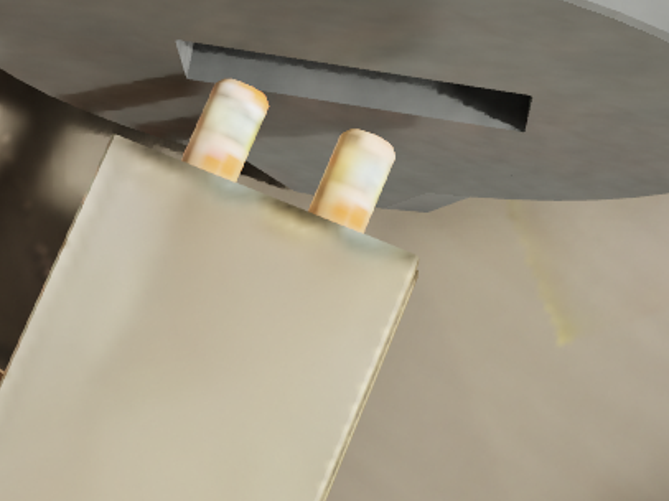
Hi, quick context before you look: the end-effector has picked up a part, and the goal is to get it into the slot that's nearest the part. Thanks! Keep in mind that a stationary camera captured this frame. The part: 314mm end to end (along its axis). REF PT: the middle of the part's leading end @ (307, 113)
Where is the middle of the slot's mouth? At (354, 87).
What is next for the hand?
Tilt the part's tail end 13° right, pivoting on its leading end. Shift the part 6 mm right. Then guide it straight in.
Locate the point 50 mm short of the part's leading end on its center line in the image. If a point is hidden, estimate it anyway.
(166, 439)
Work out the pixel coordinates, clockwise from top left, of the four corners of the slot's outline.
(174, 39), (532, 95), (524, 132), (186, 78)
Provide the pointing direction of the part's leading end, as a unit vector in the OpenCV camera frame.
[0.38, -0.90, 0.23]
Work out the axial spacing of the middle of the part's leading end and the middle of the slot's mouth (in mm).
5 mm
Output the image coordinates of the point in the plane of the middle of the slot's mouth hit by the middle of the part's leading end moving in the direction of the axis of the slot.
(313, 81)
